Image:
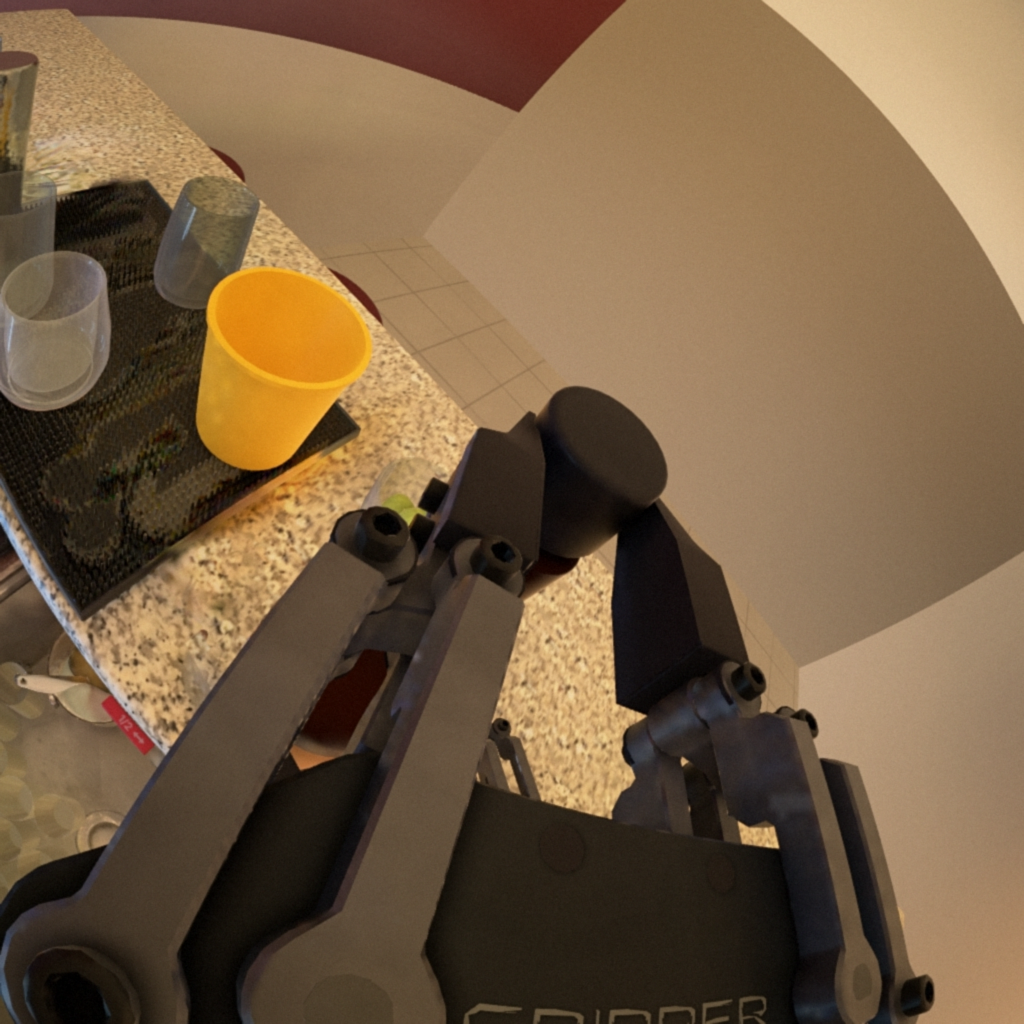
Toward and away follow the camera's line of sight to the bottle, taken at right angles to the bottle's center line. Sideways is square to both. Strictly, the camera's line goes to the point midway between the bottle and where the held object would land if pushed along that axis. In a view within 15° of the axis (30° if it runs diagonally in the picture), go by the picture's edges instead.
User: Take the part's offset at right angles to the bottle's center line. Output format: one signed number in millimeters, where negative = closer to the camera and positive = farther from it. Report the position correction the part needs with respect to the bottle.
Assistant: -4.4
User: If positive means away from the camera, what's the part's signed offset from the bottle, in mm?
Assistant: +4.4 mm
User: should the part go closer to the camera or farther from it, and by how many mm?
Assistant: closer to the camera, 4.4 mm
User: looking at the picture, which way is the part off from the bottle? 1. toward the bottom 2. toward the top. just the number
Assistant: 2
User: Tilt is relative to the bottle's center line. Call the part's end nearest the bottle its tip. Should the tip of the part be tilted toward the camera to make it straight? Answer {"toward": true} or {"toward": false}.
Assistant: {"toward": true}
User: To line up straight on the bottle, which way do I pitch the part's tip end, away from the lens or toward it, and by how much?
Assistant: Toward the lens, 6.0°
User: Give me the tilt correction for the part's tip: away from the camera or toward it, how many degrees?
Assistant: Toward the camera, 6.0°
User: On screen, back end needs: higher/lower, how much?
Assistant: Lower, 7.2°
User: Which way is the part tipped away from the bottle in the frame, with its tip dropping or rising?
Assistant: dropping
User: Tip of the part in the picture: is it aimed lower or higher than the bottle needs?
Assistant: lower
